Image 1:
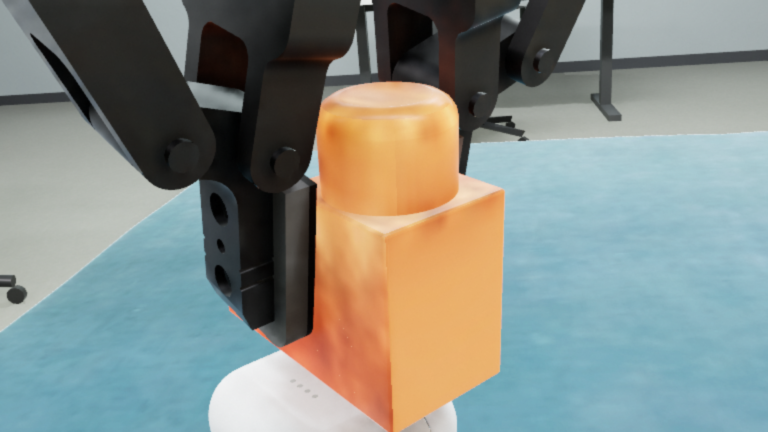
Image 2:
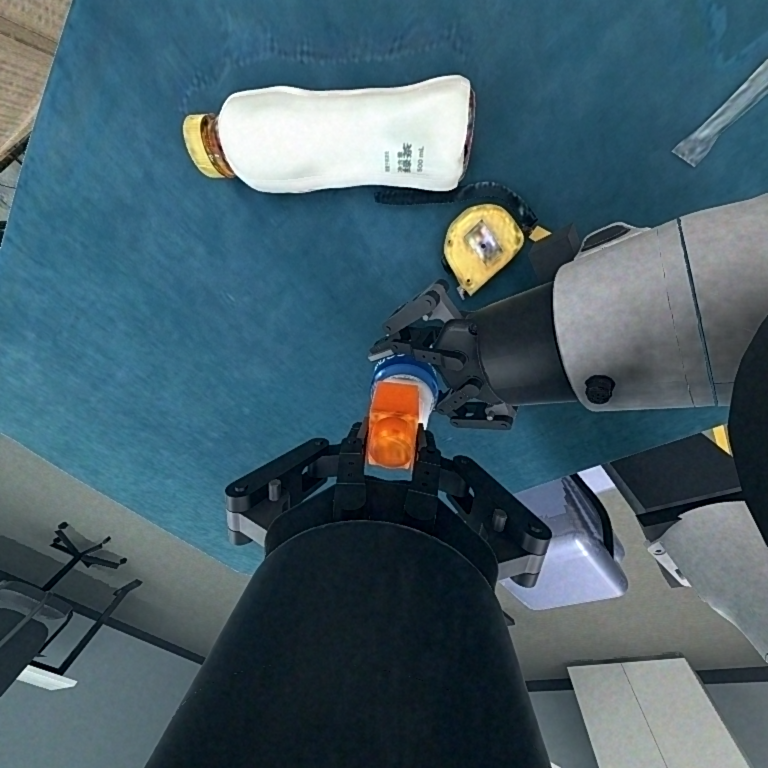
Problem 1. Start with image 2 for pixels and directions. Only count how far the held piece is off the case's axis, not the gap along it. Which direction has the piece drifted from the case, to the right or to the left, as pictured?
It has drifted to the left.

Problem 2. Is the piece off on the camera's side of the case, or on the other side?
the camera's side

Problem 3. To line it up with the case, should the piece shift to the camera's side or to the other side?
the other side

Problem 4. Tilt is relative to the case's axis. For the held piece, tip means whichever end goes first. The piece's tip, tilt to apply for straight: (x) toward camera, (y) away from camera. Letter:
x

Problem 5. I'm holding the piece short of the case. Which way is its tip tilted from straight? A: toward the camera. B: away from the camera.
B

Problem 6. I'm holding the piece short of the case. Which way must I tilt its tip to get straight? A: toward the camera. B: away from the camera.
A
